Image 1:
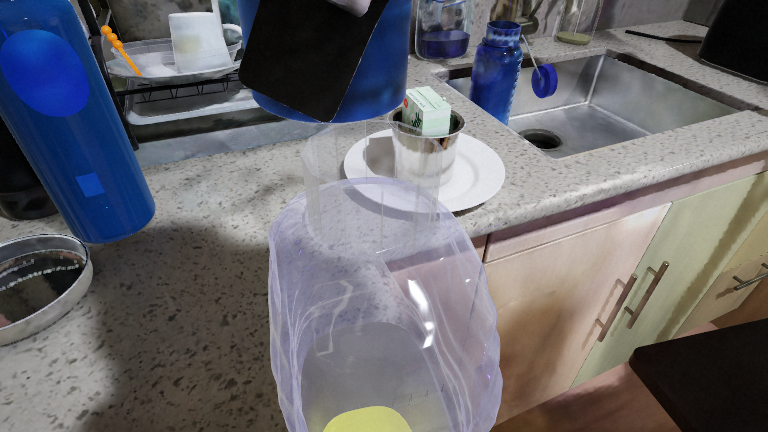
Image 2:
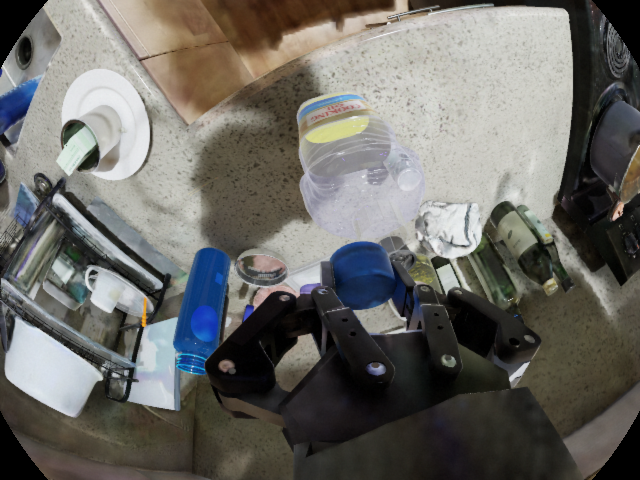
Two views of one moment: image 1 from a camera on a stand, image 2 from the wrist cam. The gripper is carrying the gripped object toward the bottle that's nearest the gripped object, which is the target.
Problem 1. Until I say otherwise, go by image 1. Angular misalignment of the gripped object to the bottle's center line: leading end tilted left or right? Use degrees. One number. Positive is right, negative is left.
-1
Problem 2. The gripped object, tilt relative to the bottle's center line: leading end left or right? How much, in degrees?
Left, 1 degree
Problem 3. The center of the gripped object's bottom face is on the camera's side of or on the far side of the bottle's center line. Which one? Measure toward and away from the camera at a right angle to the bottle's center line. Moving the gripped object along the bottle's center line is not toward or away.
Far side
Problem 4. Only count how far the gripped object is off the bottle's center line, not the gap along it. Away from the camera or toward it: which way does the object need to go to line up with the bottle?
toward
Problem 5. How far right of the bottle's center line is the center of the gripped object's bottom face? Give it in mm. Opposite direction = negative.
-10.8
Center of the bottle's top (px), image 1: (373, 150)
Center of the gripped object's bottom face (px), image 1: (330, 94)
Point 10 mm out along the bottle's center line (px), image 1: (373, 113)
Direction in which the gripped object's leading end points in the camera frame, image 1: [-0.03, 0.79, 0.61]
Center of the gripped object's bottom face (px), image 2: (358, 261)
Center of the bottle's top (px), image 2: (384, 239)
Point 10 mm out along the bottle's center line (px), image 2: (388, 250)
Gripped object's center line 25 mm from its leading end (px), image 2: (364, 292)
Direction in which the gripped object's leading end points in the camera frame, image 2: [-0.05, -0.71, 0.70]
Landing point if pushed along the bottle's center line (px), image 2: (356, 253)
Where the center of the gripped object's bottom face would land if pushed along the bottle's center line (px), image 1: (332, 117)
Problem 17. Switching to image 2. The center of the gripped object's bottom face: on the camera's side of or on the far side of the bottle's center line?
Far side
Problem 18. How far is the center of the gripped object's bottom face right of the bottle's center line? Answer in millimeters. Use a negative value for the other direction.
-21.2
